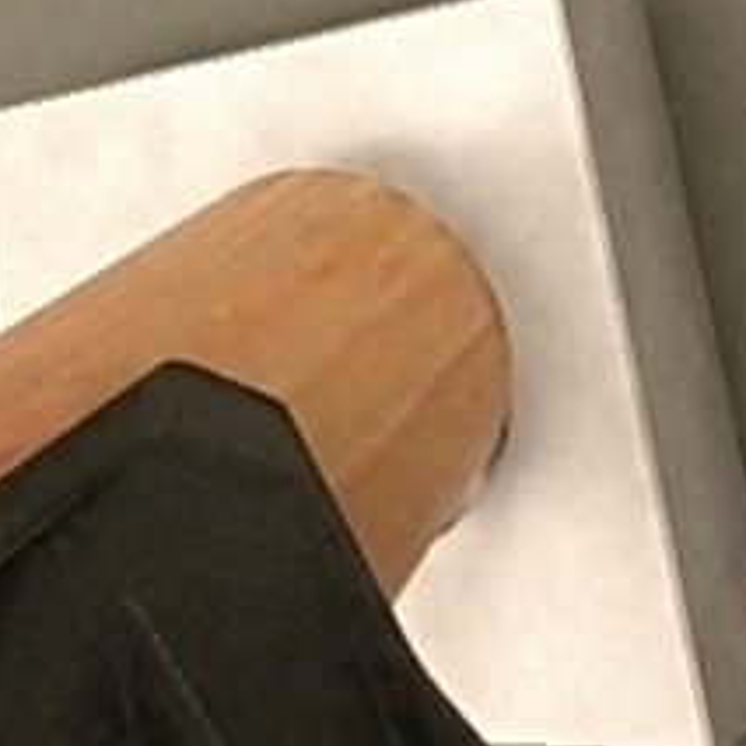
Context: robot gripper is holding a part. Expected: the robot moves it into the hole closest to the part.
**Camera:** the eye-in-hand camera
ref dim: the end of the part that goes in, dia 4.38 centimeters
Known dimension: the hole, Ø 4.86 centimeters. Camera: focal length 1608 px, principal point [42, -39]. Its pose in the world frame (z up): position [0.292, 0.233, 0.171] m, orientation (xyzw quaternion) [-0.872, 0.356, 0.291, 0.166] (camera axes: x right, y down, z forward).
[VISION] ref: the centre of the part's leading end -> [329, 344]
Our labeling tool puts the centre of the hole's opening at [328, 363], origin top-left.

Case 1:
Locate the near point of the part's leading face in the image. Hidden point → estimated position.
[500, 301]

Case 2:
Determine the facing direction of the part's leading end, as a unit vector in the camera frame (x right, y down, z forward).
[0.48, -0.11, 0.87]

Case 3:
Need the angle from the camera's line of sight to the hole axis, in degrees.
30 deg

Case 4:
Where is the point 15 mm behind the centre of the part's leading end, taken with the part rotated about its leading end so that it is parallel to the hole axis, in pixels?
[265, 357]

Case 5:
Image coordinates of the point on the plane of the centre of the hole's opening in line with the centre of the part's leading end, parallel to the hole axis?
[365, 336]

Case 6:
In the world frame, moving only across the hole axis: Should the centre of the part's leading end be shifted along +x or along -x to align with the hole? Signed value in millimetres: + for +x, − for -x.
-6.5

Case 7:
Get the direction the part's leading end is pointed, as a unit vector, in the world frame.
[0.02, 0.26, -0.97]

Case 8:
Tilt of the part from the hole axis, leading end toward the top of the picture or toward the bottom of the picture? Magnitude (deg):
Up, 14 deg

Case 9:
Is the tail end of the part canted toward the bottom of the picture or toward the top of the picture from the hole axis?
Down

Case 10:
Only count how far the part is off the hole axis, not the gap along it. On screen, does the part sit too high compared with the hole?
Yes

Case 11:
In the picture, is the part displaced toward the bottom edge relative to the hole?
No

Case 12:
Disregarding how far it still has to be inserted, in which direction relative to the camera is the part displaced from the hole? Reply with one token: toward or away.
toward

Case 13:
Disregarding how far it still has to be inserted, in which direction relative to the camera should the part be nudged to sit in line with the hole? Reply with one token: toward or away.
away

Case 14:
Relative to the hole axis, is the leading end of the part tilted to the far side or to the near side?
Far side

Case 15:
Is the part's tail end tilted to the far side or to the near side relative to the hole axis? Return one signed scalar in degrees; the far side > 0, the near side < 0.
-6

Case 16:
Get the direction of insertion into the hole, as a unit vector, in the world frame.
[0.00, 0.00, -1.00]

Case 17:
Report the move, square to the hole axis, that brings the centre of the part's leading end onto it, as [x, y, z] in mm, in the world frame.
[-6.5, 0.8, 0.0]
